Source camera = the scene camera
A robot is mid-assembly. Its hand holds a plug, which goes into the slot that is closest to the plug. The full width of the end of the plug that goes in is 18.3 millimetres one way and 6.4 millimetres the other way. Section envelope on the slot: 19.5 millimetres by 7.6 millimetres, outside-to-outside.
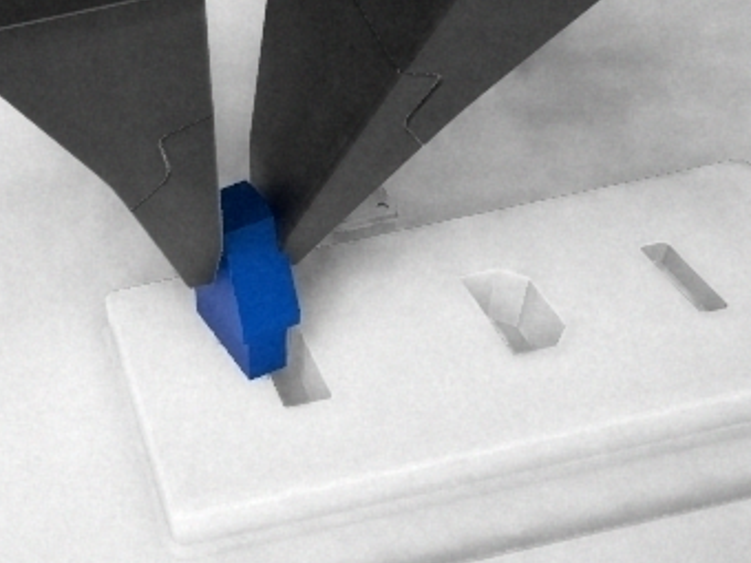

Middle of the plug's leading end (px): (239, 337)
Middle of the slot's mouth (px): (287, 357)
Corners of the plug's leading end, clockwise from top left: (196, 310), (231, 297), (286, 366), (249, 381)
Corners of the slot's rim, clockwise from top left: (246, 321), (291, 311), (333, 396), (284, 407)
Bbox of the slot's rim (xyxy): [246, 311, 333, 407]
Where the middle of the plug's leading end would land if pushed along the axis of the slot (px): (239, 339)
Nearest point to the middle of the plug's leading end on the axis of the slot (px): (287, 355)
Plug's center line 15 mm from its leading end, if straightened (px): (238, 266)
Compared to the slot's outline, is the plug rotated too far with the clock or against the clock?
against
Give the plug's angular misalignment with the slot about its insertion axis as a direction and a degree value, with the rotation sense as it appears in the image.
anticlockwise 12 deg
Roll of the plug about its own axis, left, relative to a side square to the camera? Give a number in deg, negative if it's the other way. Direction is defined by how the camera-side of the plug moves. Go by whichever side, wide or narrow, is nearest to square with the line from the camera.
-26
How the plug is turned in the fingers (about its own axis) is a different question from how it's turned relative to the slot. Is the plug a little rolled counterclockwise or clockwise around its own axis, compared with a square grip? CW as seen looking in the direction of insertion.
Counterclockwise
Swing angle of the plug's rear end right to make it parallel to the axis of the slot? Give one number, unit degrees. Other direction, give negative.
1
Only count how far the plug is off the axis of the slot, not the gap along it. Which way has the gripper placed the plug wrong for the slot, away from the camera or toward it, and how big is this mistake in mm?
Away from the camera, 3.8 mm.
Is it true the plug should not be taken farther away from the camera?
Yes
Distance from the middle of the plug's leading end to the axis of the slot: 8.4 mm
